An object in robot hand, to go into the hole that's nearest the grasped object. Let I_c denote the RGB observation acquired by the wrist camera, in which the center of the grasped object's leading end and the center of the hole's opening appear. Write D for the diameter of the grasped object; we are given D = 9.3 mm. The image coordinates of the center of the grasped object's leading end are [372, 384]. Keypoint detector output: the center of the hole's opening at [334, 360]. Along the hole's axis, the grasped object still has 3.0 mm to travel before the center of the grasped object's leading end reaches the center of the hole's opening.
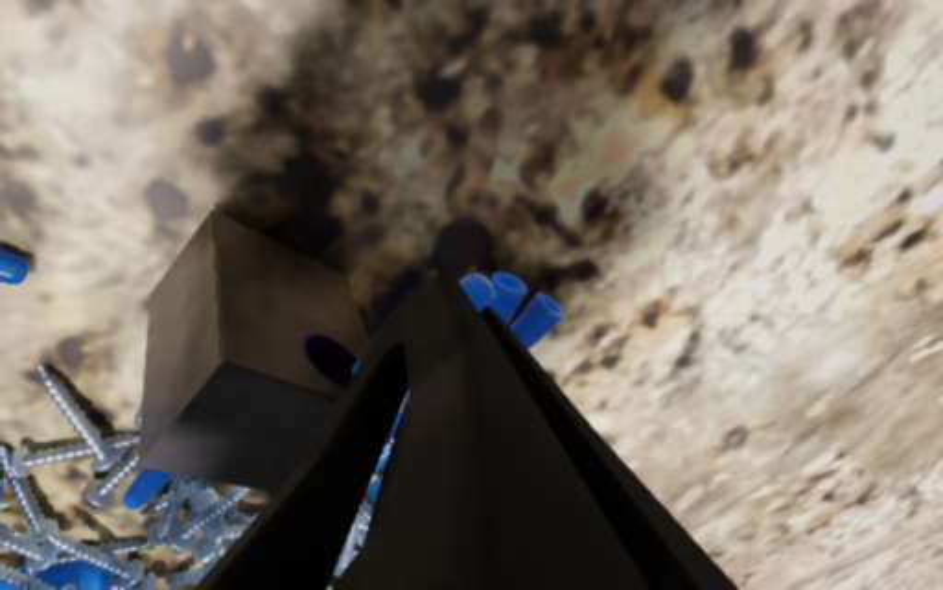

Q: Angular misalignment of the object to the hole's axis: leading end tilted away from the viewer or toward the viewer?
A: Away
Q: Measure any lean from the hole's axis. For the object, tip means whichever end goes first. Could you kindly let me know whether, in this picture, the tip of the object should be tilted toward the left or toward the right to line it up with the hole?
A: The tip should be tilted toward the right.
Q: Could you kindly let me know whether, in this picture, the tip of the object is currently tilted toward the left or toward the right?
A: The tip is tilted toward the left.
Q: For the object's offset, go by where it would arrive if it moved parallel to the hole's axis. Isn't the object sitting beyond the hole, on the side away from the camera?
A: No
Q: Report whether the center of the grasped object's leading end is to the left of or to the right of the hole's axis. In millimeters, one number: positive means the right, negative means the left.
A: 7.8
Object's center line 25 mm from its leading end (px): [473, 294]
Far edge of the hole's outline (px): [346, 349]
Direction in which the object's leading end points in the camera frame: [-0.71, 0.63, 0.30]
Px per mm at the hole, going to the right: 5.5
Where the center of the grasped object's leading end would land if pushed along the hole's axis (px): [362, 395]
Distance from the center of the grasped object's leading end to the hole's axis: 8.4 mm
